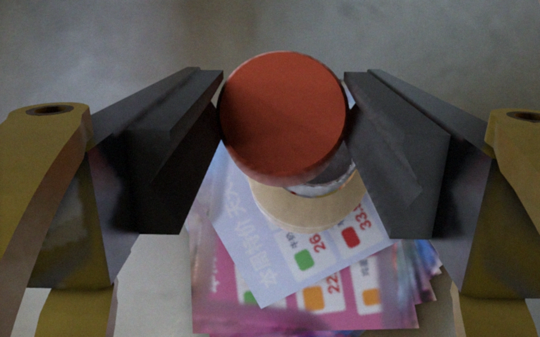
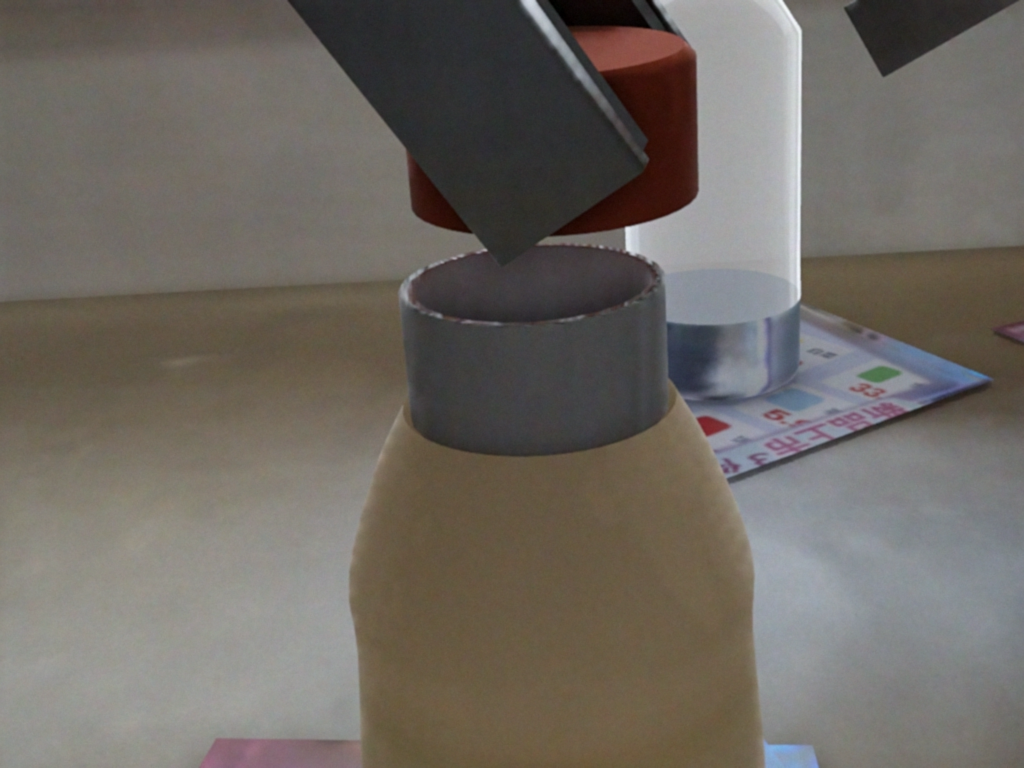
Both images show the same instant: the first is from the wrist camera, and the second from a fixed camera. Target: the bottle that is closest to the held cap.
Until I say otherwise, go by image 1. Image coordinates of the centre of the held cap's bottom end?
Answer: (282, 130)

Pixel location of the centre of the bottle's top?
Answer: (315, 141)

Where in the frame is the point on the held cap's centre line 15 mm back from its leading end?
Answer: (282, 115)

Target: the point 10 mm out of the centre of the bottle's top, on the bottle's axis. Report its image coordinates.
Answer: (317, 133)

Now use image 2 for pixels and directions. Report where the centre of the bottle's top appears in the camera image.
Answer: (531, 281)

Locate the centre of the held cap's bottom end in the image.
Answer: (554, 194)

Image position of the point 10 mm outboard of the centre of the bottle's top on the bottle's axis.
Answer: (526, 209)

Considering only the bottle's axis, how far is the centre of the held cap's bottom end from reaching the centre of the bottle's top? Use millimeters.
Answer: 9 mm

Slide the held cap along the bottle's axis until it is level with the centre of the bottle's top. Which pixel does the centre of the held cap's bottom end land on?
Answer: (557, 254)

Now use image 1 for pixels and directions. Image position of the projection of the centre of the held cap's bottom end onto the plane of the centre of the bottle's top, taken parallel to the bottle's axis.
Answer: (282, 136)

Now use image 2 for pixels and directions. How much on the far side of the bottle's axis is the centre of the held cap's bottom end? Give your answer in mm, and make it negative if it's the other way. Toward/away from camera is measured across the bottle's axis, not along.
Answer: +11

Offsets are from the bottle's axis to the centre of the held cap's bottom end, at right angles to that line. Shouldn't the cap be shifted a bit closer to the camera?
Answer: Yes
